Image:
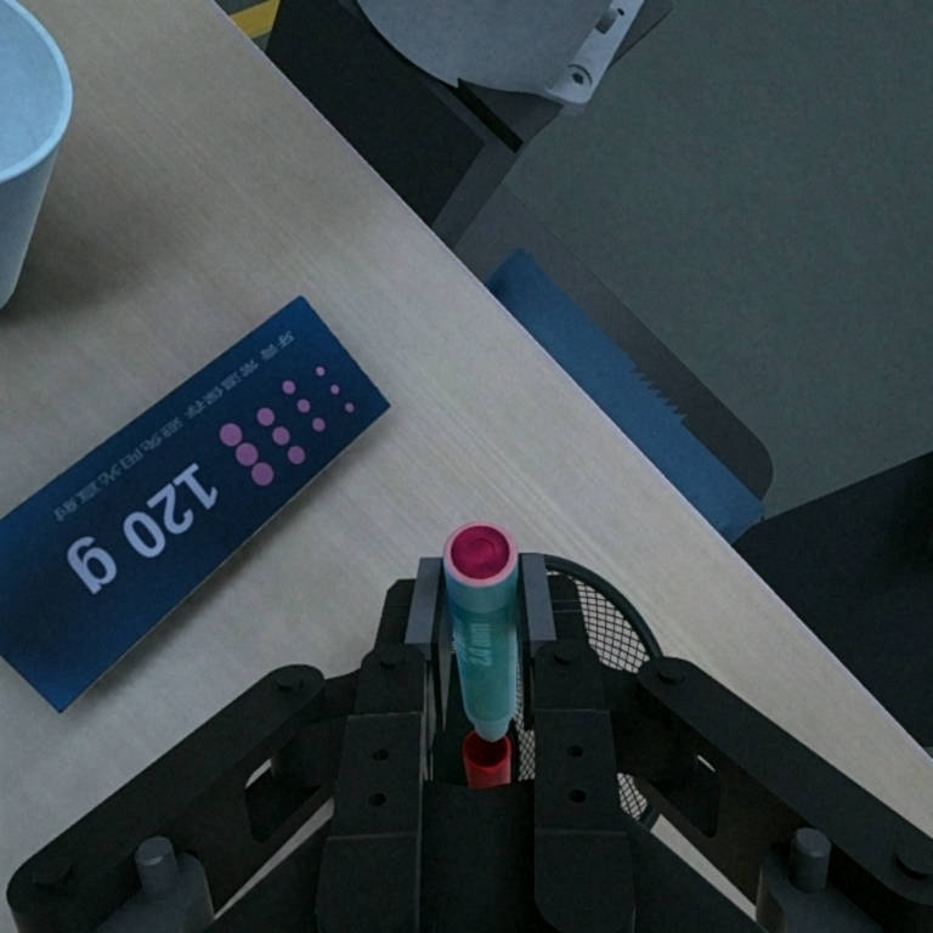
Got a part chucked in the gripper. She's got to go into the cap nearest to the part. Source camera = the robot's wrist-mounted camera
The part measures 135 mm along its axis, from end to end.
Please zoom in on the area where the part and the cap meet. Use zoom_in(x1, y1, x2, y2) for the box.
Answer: zoom_in(410, 650, 550, 790)
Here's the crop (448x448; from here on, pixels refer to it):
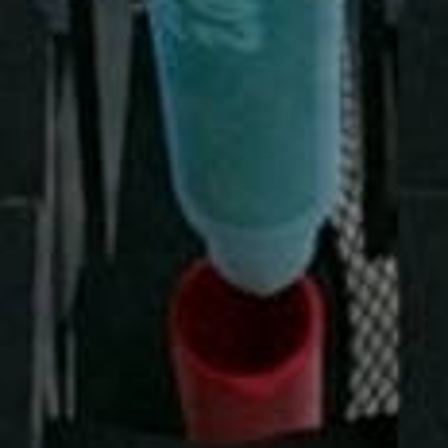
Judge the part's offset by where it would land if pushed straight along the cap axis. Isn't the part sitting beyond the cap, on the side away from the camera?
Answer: Yes
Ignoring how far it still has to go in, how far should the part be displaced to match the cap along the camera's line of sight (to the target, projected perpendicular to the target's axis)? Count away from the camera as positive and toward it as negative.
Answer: -1.8 mm
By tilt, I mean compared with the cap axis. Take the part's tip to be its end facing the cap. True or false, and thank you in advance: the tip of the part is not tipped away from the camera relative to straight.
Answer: False
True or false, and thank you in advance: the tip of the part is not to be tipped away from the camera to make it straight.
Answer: True
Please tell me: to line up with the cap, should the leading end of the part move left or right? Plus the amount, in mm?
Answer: 2.3 mm left
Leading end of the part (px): (264, 280)
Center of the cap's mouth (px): (244, 314)
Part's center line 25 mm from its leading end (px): (259, 206)
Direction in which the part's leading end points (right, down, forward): [0.04, 0.56, 0.83]
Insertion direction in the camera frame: [0.06, 0.73, 0.69]
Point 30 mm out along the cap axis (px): (232, 164)
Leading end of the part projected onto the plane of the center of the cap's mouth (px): (265, 296)
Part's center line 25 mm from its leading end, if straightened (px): (255, 154)
